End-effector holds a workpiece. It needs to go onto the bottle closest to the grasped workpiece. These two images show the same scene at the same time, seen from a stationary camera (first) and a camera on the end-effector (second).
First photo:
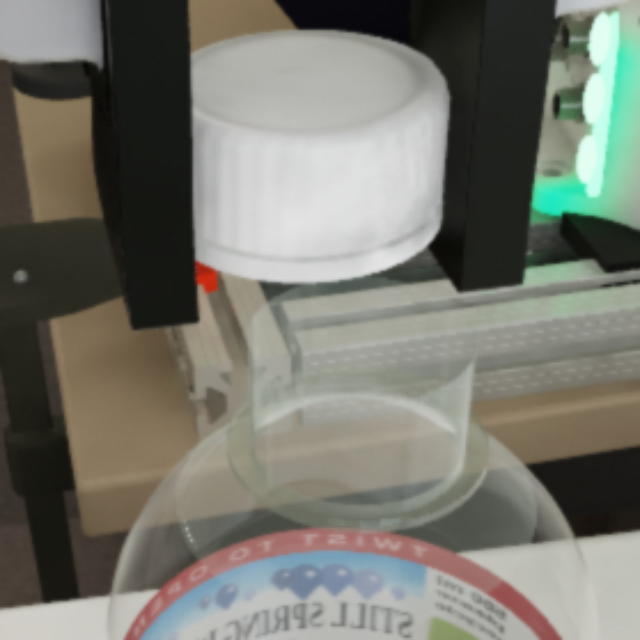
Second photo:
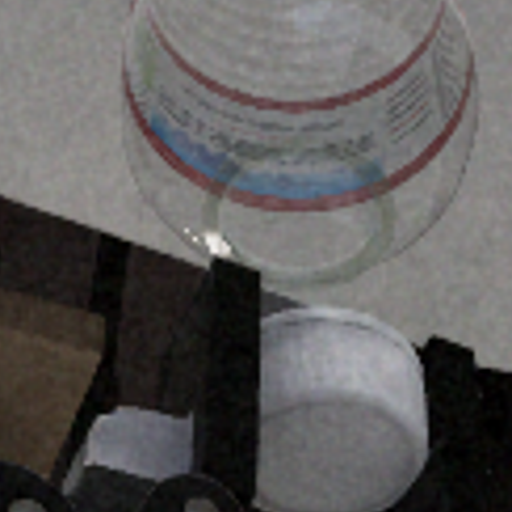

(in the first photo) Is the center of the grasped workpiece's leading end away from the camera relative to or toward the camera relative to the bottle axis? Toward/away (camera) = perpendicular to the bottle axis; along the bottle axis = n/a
away
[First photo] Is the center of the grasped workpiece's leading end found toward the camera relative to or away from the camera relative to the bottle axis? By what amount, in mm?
away, 4 mm
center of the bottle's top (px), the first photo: [356, 436]
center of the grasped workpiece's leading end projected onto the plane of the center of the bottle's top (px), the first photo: [300, 415]
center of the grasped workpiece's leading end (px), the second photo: [320, 381]
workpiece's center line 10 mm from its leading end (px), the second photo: [321, 435]
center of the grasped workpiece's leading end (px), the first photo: [302, 212]
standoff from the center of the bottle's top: 26 mm
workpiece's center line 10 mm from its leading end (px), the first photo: [304, 122]
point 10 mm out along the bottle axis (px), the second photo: [300, 265]
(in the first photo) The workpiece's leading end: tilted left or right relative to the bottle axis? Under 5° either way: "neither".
neither
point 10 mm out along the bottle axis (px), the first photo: [360, 363]
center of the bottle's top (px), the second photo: [299, 221]
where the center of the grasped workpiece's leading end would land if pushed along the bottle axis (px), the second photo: [316, 257]
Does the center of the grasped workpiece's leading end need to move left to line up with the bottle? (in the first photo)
no
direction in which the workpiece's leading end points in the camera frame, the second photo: [0.04, -0.75, 0.66]
